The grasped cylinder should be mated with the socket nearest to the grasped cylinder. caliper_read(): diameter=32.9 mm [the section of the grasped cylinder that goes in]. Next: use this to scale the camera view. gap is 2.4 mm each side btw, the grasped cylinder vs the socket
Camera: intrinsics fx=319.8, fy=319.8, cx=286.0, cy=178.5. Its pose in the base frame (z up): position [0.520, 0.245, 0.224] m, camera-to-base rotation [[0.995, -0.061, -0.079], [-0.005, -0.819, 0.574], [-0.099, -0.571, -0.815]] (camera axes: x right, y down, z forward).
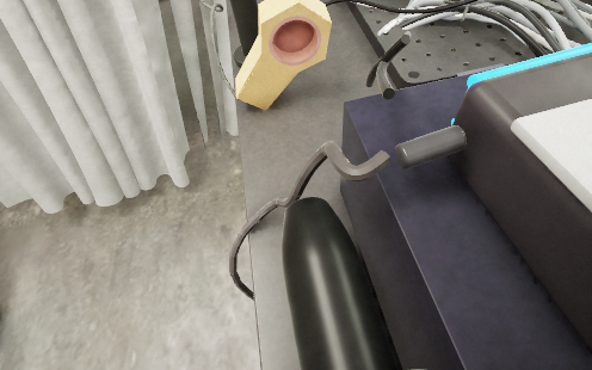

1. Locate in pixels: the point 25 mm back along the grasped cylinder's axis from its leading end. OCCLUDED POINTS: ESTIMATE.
(316, 248)
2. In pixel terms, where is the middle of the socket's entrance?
(295, 42)
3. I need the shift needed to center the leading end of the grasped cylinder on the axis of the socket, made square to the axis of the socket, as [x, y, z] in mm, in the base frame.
[14.5, 1.6, 4.6]
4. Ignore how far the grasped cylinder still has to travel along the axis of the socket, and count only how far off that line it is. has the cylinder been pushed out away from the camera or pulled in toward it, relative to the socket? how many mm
pushed out away from the camera, 3.3 mm
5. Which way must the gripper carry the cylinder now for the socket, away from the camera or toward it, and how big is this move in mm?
Toward the camera, 3.3 mm.
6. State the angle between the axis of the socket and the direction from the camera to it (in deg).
32
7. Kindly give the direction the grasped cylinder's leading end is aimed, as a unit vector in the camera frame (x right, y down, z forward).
[-0.18, -0.78, 0.60]
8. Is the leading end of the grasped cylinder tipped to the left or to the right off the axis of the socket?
left
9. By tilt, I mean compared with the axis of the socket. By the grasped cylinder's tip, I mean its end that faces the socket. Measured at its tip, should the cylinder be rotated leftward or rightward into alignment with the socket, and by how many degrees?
Rightward, 4°
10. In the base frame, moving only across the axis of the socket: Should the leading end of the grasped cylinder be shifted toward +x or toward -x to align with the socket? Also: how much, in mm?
14.5 mm +x
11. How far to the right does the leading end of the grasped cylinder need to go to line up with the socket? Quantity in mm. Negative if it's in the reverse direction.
14.9
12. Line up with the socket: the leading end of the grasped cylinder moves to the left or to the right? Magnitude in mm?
14.9 mm right
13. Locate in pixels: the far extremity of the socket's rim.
(298, 61)
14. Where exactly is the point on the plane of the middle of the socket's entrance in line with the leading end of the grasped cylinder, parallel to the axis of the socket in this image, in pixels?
(278, 50)
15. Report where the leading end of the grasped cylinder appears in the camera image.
(306, 208)
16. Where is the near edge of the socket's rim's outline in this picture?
(291, 20)
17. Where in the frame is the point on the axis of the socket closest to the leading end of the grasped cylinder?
(331, 200)
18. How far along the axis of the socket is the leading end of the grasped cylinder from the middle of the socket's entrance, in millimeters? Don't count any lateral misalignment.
155.4 mm
